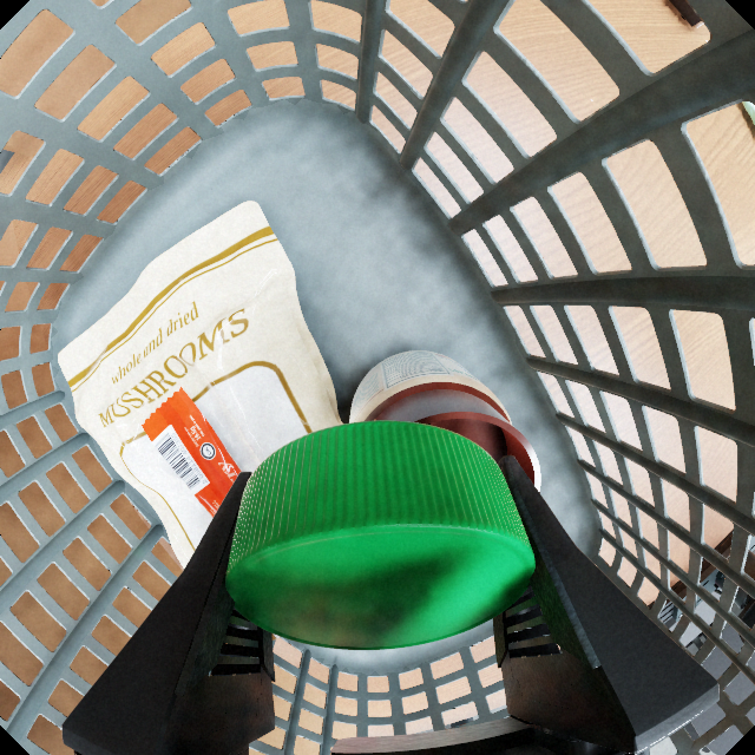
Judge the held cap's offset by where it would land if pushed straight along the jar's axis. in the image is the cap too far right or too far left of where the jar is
too far left

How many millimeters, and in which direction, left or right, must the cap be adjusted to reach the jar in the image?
20.9 mm, right

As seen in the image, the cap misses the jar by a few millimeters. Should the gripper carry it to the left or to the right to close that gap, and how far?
To the right, 20.9 mm

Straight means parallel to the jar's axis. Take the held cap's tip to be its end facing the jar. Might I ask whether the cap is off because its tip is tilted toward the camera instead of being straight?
Yes

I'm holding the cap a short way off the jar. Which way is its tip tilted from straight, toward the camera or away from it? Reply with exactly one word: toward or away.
toward

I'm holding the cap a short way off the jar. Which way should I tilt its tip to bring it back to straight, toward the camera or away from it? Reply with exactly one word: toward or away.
away

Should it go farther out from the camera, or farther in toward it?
Farther out from the camera, 8.3 mm.

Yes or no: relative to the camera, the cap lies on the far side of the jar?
No
